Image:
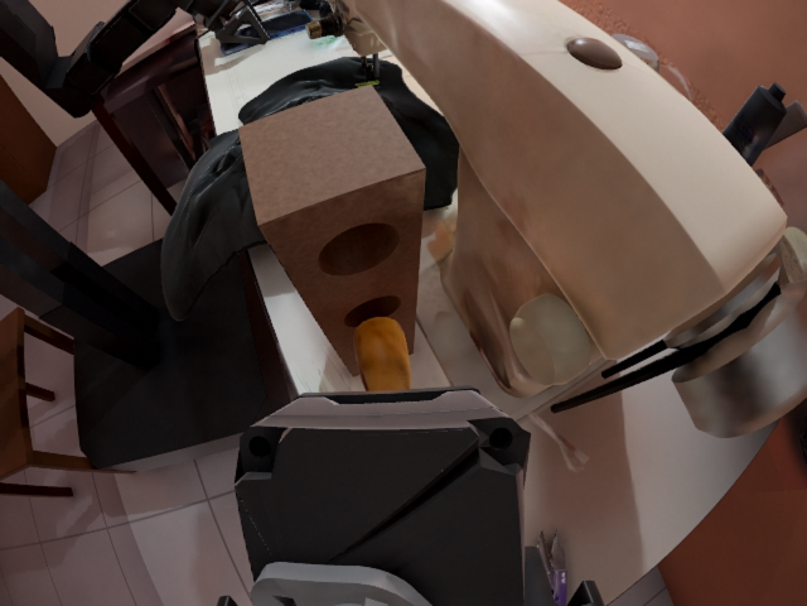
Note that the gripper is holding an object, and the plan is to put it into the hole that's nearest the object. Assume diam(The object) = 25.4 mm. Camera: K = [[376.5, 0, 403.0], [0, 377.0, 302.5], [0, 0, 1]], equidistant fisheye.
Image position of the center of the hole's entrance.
(372, 312)
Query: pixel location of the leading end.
(375, 321)
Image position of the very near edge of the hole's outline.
(368, 300)
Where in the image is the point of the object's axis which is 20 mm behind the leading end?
(382, 359)
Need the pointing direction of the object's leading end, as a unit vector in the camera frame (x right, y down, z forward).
[-0.20, -0.90, 0.38]
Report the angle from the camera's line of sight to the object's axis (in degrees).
69
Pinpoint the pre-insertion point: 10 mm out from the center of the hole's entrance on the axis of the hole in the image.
(380, 330)
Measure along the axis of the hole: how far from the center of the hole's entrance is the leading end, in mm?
4.0 mm
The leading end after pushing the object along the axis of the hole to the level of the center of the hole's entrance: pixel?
(372, 314)
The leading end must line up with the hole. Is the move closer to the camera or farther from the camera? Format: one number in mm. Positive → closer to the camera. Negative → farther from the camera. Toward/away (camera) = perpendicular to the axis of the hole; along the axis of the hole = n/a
2.4
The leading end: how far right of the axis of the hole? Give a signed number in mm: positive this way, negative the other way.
-0.4
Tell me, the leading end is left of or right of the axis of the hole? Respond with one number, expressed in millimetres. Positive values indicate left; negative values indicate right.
0.4
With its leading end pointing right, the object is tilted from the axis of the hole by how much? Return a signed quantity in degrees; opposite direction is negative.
11
